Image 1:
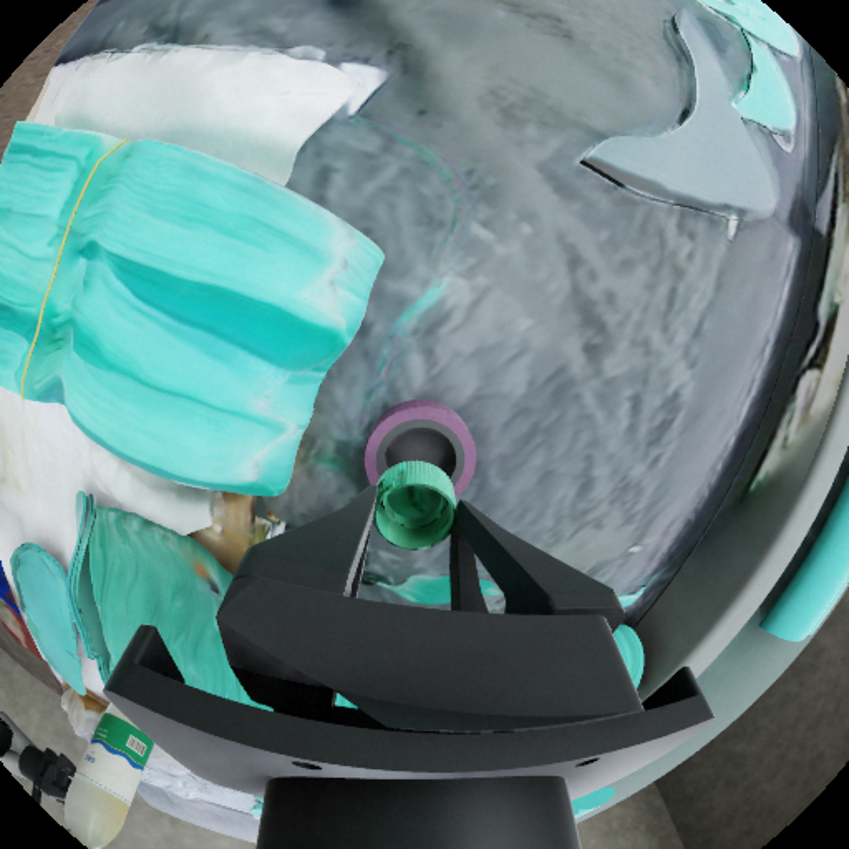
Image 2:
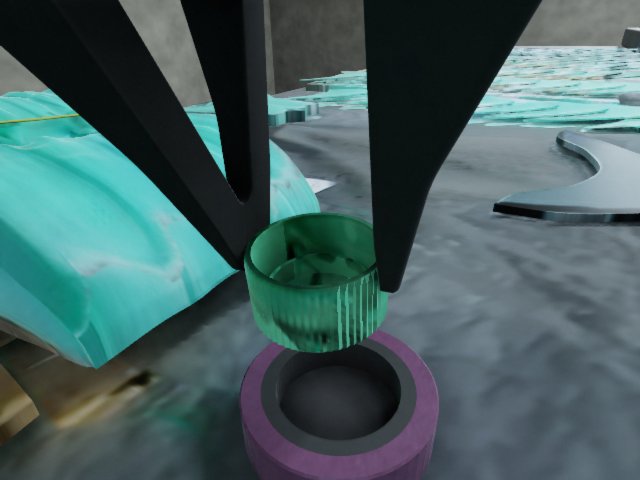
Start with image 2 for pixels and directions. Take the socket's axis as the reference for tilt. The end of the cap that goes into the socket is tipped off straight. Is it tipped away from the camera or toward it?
away
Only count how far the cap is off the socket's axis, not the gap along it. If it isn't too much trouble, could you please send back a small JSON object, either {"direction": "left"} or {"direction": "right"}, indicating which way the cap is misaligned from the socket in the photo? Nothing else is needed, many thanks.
{"direction": "left"}
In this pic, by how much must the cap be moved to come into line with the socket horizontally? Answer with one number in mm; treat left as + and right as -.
-4.3 mm
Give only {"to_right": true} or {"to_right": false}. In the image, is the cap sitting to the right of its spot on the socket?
{"to_right": false}
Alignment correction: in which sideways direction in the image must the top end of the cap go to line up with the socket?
Right
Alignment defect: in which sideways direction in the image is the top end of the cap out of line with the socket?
Left
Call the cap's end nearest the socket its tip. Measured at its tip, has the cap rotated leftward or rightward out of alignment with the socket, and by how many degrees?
Rightward, 2°
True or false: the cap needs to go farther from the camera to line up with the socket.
True
